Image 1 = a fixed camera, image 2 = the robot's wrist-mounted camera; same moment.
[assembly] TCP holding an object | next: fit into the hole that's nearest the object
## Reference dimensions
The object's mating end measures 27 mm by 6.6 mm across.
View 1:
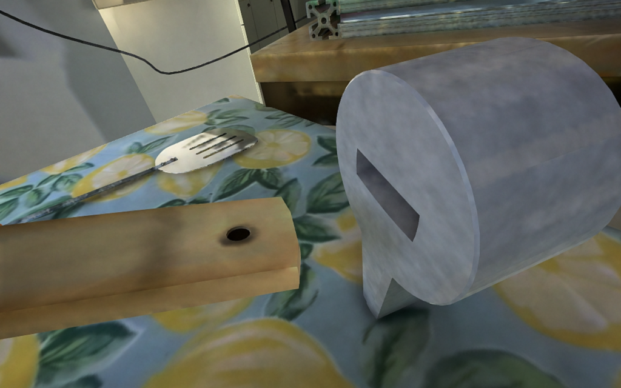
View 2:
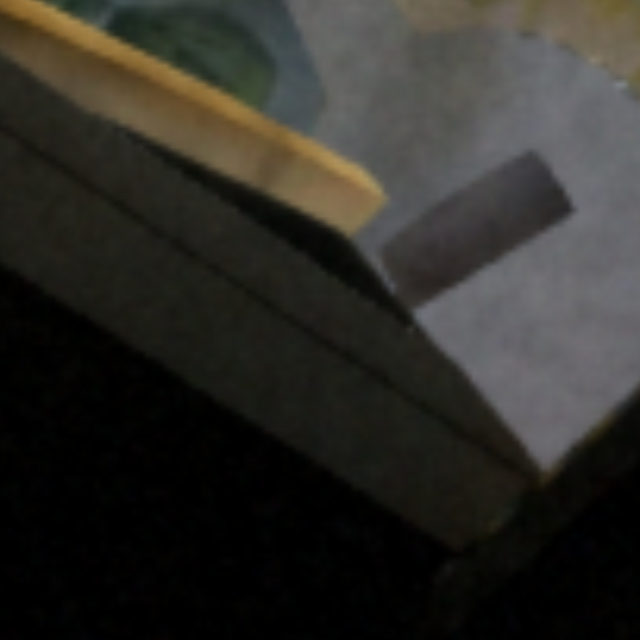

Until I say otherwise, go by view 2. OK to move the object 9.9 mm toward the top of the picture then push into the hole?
No. Swing the object's rear end 12 deg away from the viewer, pivoting on its leading end. Roll it 11 deg clockwise, as seen from its rear end. Then make that move, and slide it straight in.
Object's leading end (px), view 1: [296, 234]
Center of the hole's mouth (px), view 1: [382, 192]
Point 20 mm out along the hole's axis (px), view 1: [317, 214]
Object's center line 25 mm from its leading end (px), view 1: [182, 249]
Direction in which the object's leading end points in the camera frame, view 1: [0.98, -0.10, 0.19]
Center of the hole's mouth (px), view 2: [468, 229]
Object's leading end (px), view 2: [317, 238]
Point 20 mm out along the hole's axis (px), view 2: [381, 192]
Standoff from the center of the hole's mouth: 28.3 mm
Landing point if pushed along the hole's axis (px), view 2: [444, 289]
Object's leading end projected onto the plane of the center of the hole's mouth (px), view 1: [401, 196]
